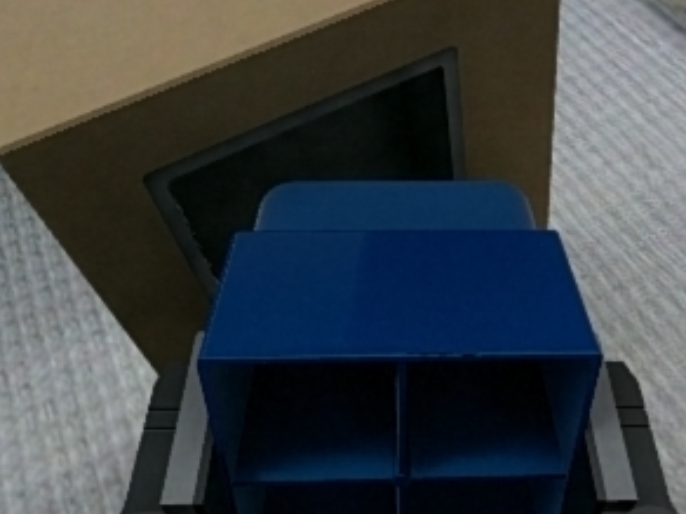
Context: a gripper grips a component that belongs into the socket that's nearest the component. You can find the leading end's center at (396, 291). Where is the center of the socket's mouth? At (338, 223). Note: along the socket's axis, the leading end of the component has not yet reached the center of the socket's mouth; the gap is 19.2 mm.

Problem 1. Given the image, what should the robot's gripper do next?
Tilt the component's tail end 19.1 degrees right and 21.9 degrees to the far side, pivoting on its leading end. Twist it 11.1 degrees counterclockwise, as seen from its tail end. Shift the component 2 mm left and 10 mm to the near side. Then push it straight in.
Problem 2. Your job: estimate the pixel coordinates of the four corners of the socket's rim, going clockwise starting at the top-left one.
(164, 181), (443, 64), (460, 252), (254, 353)
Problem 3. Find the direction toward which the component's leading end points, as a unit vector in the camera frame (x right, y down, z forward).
[-0.05, -0.63, 0.78]
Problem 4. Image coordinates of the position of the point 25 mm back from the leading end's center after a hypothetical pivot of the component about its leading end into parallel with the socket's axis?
(447, 367)
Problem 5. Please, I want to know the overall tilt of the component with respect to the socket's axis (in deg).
28.8 degrees
